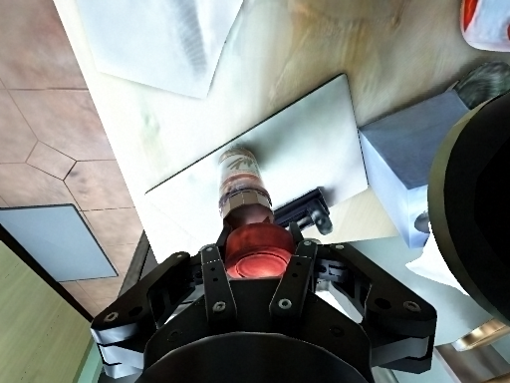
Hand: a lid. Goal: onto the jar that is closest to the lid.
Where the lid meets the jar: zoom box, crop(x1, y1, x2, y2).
crop(200, 170, 330, 300)
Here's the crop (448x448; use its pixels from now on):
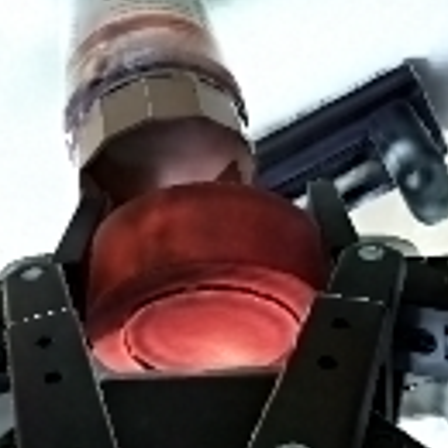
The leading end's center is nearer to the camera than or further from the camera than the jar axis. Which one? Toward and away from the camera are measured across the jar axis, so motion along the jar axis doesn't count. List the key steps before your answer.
Leading end at (207, 258), jar at (169, 185)
Gap along the axis ≈ 23.6 mm
Pushed straight on, it lands at (190, 188)
Its miss has a component of 7.5 px further from the camera
Scale that way ≈ 2.66 px/mm
Offset = 7.5 / 2.66 = 2.8 mm
Answer: Further
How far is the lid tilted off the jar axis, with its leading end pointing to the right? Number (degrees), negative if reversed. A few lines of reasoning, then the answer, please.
Leading end at (207, 258)
20 mm back along its center line: (210, 337)
If it were straight, that would be at (225, 333)
The difference has a component of 16.0 px to the left
At about 4.7 px/mm, that's 16.0 / 4.7 = 3.4 mm
Its back end leans asin(3.4 / 20) = 10° that way, so its leading end points to the right
Answer: 10
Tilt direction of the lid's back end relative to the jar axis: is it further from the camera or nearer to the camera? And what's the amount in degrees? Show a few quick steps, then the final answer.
Leading end at (207, 258)
20 mm back along its center line: (210, 337)
If it were straight, that would be at (225, 333)
The difference has a component of 1.7 px further from the camera
At about 2.65 px/mm, that's 1.7 / 2.65 = 0.6 mm
Its back end leans asin(0.6 / 20) = 2° that way, so its leading end points nearer to the camera
Answer: 2 deg further
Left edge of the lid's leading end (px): (93, 269)
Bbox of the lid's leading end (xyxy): [90, 180, 325, 322]
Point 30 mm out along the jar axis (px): (188, 279)
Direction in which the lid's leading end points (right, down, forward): [-0.01, -0.63, 0.78]
